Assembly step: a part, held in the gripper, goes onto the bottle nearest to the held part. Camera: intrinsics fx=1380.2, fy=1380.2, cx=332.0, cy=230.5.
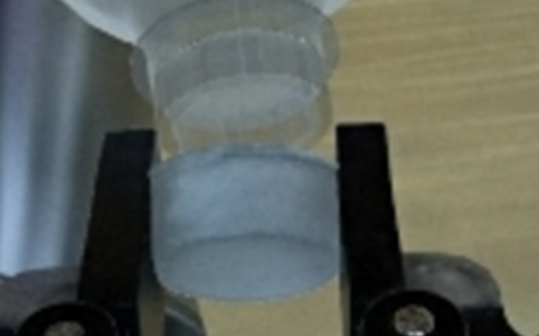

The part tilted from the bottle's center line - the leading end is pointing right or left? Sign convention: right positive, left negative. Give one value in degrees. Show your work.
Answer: Leading end at (245, 188)
10 mm back along its center line: (247, 256)
If it were straight, that would be at (255, 252)
The difference has a component of 8.4 px left
At about 7.51 px/mm, that's 8.4 / 7.51 = 1.1 mm
Its rear end leans asin(1.1 / 10) = 6° that way, so its leading end points right
Answer: 6
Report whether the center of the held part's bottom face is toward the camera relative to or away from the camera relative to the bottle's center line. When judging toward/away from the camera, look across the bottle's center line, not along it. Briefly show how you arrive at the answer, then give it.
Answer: Leading end at (245, 188), bottle at (246, 127)
Gap along the axis ≈ 11.4 mm
Pushed straight on, it lands at (234, 119)
Its miss has a component of 9.6 px toward the camera
Scale that way ≈ 3.91 px/mm
Offset = 9.6 / 3.91 = 2.5 mm
Answer: Toward
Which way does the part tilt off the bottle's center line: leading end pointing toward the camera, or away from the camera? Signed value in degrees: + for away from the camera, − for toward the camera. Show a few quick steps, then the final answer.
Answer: Leading end at (245, 188)
10 mm back along its center line: (247, 256)
If it were straight, that would be at (255, 252)
The difference has a component of 3.8 px away from the camera
At about 3.51 px/mm, that's 3.8 / 3.51 = 1.1 mm
Its rear end leans asin(1.1 / 10) = 6° that way, so its leading end points toward the camera
Answer: -6
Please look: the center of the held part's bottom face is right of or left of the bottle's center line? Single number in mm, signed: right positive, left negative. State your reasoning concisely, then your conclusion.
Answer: Leading end at (245, 188), bottle at (246, 127)
Gap along the axis ≈ 11.4 mm
Pushed straight on, it lands at (234, 119)
Its miss has a component of 10.3 px left
Scale that way ≈ 7.09 px/mm
Offset = 10.3 / 7.09 = 1.5 mm
Answer: -1.5
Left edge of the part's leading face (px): (139, 193)
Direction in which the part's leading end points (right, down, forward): [-0.05, -0.92, 0.38]
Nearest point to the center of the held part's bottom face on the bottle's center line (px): (257, 195)
